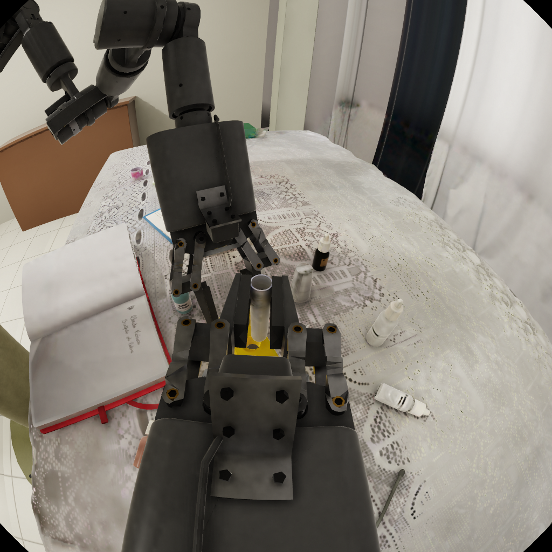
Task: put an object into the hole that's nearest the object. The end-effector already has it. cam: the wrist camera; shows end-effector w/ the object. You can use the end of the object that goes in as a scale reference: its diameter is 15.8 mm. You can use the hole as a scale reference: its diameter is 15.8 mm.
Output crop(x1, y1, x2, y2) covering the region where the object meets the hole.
crop(230, 280, 330, 380)
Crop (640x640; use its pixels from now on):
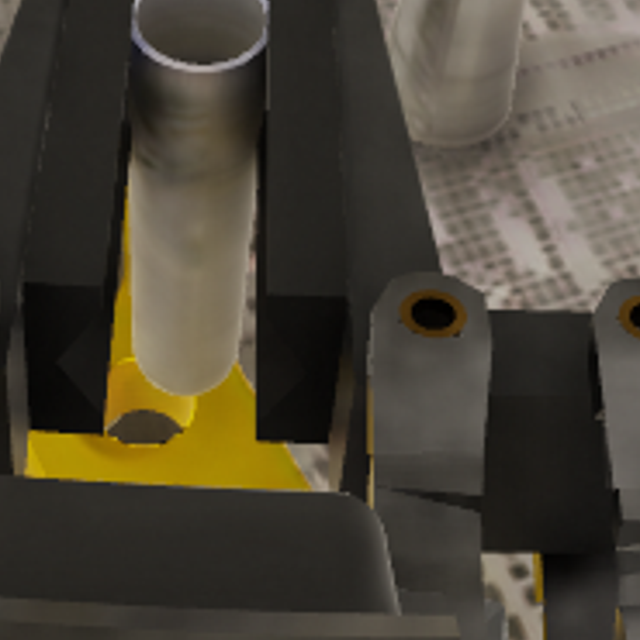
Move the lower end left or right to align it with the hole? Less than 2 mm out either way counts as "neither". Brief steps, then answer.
Lower end at [184, 363], hole at [143, 400]
Gap along the axis ≈ 18.4 mm
Pushed straight in, it lands at [182, 420]
Its miss has a component of 39.8 px right
Scale that way ≈ 6.24 px/mm
Offset = 39.8 / 6.24 = 6.4 mm
So: left
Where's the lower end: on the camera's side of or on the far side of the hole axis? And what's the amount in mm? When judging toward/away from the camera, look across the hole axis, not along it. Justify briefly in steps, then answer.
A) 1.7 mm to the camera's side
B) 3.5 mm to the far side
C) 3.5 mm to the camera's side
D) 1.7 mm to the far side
Lower end at [184, 363], hole at [143, 400]
Gap along the axis ≈ 18.4 mm
Pushed straight in, it lands at [182, 420]
Its miss has a component of 19.0 px towards the camera
Scale that way ≈ 5.4 px/mm
Offset = 19.0 / 5.4 = 3.5 mm
So: C
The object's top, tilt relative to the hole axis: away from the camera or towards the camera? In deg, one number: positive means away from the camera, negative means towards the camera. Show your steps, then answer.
Lower end at [184, 363]
50 mm back along its center line: [194, 158]
If it were straight, that would be at [192, 165]
The difference has a component of 7.7 px away from the camera
At about 6.26 px/mm, that's 7.7 / 6.26 = 1.2 mm
Its top leans asin(1.2 / 50) = 1° that way, so its lower end points towards the camera
So: 1
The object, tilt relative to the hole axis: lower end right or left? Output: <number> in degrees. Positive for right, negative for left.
0
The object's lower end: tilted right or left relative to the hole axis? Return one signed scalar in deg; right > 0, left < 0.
0
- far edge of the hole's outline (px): [144, 358]
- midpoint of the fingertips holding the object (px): [198, 54]
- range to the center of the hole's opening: 26.7 cm
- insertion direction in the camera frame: [-0.07, 0.69, 0.72]
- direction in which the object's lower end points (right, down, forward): [-0.08, 0.71, 0.70]
